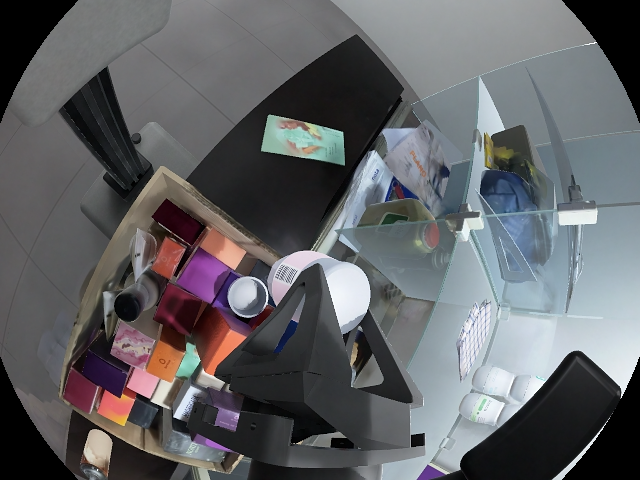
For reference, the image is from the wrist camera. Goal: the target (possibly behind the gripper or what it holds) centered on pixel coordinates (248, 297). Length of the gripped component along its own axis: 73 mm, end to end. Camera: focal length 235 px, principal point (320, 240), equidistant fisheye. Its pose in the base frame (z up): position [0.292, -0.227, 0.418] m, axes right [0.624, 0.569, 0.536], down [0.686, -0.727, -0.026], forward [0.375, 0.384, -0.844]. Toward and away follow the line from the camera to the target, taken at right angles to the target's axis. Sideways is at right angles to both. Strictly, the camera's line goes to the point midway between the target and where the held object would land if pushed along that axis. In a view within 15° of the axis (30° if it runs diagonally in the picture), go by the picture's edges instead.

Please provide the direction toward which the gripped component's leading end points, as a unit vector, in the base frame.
[-0.02, 0.04, -1.00]
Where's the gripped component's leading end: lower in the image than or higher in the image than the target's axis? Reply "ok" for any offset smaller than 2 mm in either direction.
Higher
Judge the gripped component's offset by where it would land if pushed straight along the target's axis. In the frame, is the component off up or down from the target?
up
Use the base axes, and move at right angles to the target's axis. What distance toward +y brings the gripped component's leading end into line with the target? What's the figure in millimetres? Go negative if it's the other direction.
-33.0
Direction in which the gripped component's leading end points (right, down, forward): [-0.52, -0.02, 0.85]
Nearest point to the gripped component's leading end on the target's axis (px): (282, 321)
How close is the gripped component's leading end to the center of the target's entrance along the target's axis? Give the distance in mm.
Hard to tell from this far: probably 102 to 133 mm. A closer look would help.
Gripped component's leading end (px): (292, 280)
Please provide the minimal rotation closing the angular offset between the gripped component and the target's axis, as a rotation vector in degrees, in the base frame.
[-2, -1, 0]
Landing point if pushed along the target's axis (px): (255, 269)
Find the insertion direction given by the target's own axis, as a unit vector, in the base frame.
[0.00, 0.00, -1.00]
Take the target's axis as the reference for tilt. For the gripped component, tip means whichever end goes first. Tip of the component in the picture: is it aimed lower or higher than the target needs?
higher
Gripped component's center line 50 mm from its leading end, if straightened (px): (324, 290)
